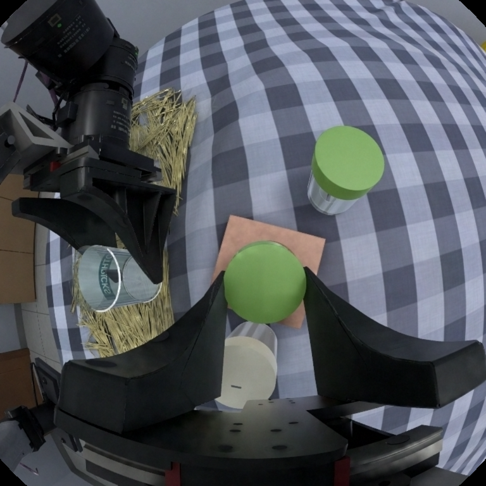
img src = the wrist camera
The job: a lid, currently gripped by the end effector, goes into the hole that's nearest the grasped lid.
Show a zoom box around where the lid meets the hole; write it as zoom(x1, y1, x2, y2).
zoom(180, 190, 330, 340)
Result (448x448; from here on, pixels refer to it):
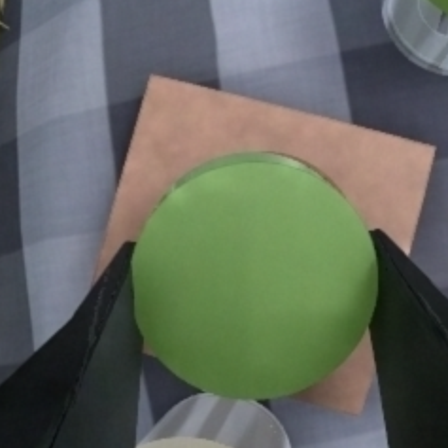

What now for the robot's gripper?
Swing the lid's back end 7° to the left and 12° toward the top of the picture, pivoting on its leading end. Shift the lid 2 mm toward the top of the picture. Then slide it straight in.

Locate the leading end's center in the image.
[251, 260]

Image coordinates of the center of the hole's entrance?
[262, 247]

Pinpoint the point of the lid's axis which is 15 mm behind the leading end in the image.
[253, 278]

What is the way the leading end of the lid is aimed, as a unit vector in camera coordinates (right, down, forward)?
[0.06, -0.10, 0.99]

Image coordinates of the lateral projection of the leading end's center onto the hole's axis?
[252, 250]

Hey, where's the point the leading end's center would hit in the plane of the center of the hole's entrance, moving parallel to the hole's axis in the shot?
[262, 255]
